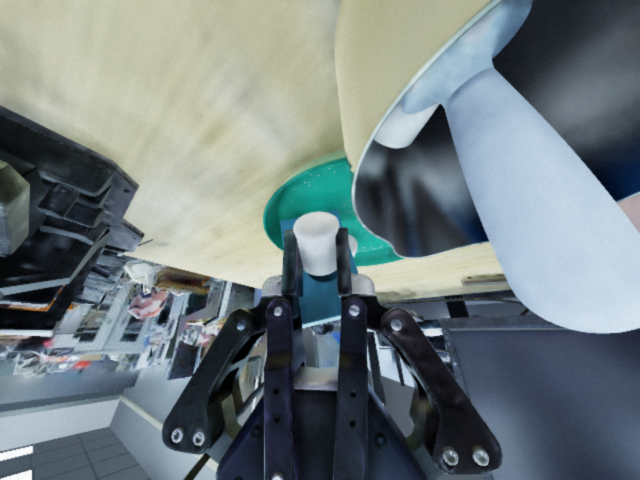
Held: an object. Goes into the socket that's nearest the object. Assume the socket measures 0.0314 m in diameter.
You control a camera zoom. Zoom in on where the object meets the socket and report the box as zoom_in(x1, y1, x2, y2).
zoom_in(270, 180, 410, 320)
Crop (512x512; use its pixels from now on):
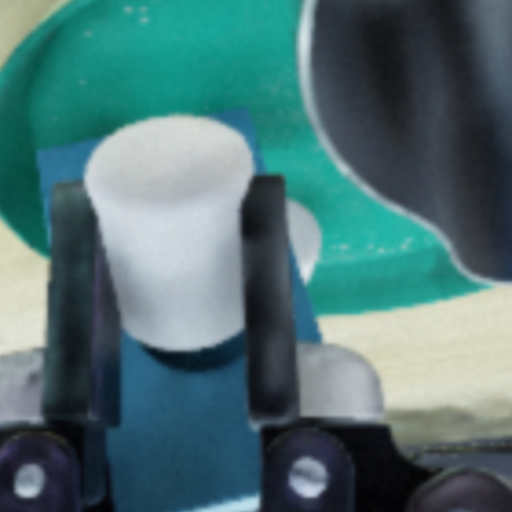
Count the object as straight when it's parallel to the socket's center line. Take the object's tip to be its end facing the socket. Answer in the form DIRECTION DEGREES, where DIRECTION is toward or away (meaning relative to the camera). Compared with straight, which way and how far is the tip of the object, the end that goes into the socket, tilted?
toward 21.7
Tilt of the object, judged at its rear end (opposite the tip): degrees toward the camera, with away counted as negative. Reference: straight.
-21.7°
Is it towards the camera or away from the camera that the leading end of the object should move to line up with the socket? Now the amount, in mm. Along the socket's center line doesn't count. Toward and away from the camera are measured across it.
8 mm away
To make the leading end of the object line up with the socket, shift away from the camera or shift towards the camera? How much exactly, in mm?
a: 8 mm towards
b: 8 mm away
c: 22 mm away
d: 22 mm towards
b
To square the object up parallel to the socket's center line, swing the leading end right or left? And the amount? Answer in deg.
0.1 degrees left
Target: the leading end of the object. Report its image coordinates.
[187, 297]
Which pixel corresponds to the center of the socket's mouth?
[196, 303]
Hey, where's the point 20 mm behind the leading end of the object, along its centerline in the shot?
[175, 215]
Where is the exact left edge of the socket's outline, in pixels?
[127, 312]
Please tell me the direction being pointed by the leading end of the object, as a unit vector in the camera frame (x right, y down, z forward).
[0.10, 0.76, 0.64]
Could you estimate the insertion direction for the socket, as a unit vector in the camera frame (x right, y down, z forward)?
[0.06, 0.47, 0.88]
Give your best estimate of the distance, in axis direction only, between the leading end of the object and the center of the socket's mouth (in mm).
24
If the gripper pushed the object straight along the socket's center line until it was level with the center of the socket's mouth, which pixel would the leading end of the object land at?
[193, 338]
